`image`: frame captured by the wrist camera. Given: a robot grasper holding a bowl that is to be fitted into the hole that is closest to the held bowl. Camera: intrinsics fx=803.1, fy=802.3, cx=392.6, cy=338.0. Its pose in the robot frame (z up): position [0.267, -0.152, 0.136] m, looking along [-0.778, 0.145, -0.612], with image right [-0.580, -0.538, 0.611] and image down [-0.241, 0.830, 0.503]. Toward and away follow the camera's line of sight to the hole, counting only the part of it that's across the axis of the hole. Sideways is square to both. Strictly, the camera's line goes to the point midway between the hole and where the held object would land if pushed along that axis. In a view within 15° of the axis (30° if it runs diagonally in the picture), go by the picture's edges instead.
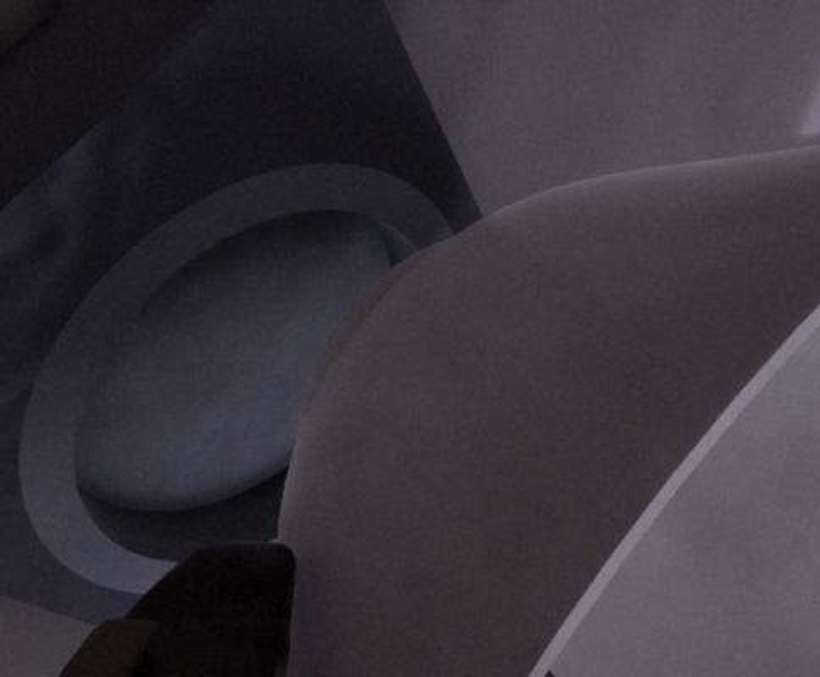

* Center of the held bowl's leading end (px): (440, 390)
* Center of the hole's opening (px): (280, 400)
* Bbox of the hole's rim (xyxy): [73, 209, 436, 560]
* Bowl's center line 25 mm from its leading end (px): (546, 470)
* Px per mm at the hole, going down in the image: 5.0
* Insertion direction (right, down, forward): [-0.61, -0.50, 0.61]
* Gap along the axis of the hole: 34.2 mm
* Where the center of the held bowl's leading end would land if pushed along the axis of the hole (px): (326, 295)
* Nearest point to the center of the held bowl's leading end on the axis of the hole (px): (381, 505)
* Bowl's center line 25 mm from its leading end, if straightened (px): (549, 481)
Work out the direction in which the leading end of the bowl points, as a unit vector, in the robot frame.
[-0.11, 0.06, -0.99]
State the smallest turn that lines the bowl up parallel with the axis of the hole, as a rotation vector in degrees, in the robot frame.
[-4, -6, 0]
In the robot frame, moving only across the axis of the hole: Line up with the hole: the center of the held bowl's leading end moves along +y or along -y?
+y
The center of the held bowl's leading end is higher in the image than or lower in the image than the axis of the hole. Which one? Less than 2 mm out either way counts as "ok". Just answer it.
Higher
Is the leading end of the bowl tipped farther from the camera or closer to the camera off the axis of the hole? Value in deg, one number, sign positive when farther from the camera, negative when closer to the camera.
+7
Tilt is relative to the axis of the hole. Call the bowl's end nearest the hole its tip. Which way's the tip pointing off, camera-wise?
Away from the camera.
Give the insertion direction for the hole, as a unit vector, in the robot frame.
[0.00, 0.00, -1.00]
